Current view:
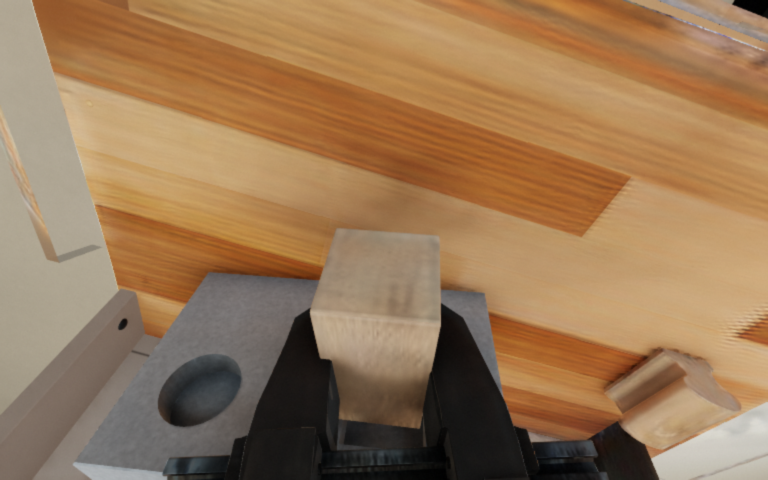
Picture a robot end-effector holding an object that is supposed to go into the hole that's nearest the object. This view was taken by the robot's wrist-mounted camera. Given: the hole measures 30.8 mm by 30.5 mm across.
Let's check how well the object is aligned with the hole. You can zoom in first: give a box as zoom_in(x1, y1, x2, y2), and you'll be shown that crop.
zoom_in(230, 130, 580, 480)
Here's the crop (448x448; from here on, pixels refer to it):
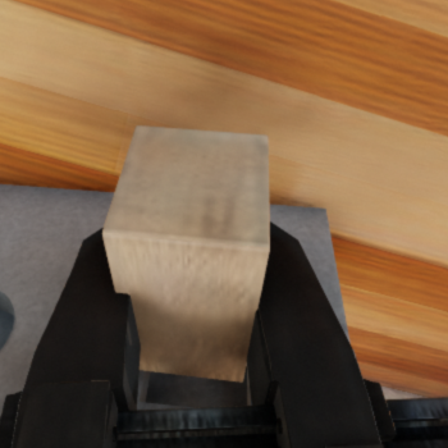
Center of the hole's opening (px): (199, 352)
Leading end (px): (193, 322)
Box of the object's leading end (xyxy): [132, 271, 246, 384]
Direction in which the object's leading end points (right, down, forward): [-0.01, 0.73, 0.68]
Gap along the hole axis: 13 mm
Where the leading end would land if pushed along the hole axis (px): (193, 345)
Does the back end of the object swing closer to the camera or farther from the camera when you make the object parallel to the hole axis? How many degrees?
Farther, 5°
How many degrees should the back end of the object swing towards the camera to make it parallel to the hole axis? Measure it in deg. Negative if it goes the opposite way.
-5
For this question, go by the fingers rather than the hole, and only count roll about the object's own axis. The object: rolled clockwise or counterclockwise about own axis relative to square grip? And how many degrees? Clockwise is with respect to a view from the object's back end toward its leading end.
Clockwise, 9°
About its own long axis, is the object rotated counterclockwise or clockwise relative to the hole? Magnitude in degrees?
Clockwise, 1°
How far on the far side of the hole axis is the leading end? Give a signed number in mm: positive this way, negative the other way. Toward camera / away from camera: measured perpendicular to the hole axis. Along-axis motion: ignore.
2
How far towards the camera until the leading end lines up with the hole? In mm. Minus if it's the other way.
2
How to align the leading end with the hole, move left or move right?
Right
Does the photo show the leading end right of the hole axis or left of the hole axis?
Left
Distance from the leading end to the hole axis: 3 mm
